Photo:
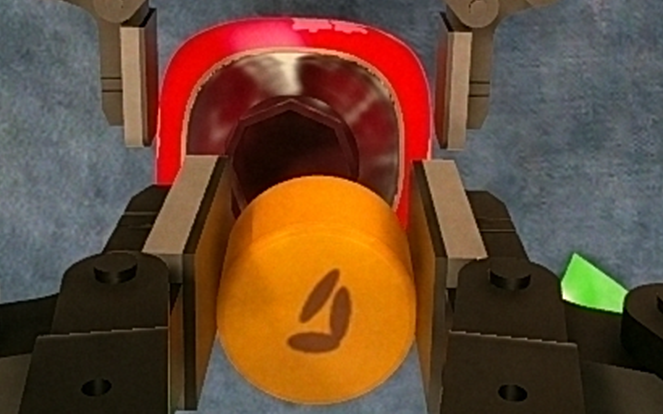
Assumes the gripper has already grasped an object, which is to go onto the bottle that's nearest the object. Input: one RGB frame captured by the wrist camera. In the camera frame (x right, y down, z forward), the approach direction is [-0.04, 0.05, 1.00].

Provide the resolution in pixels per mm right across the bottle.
5.7

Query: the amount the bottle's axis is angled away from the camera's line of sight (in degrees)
6 degrees

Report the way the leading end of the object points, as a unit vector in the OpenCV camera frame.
[-0.03, -0.24, 0.97]

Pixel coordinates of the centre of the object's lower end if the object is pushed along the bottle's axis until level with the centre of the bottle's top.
(318, 248)

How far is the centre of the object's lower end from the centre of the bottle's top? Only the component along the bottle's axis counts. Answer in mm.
Hard to tell when looking along the axis: about 0 to 16 mm. A look from the side would settle it.

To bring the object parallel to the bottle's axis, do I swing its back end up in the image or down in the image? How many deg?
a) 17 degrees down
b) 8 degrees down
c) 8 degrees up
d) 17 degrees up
d

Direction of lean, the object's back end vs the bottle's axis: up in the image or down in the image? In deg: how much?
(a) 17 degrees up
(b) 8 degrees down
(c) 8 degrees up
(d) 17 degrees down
d

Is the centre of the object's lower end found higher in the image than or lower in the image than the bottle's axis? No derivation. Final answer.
Lower

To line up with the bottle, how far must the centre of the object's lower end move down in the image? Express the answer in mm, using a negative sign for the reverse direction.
-13.3

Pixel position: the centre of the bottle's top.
(288, 172)

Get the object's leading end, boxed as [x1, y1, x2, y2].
[225, 175, 410, 343]

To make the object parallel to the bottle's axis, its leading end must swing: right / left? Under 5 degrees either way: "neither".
neither

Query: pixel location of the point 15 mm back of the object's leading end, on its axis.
(317, 309)

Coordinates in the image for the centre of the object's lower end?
(318, 261)
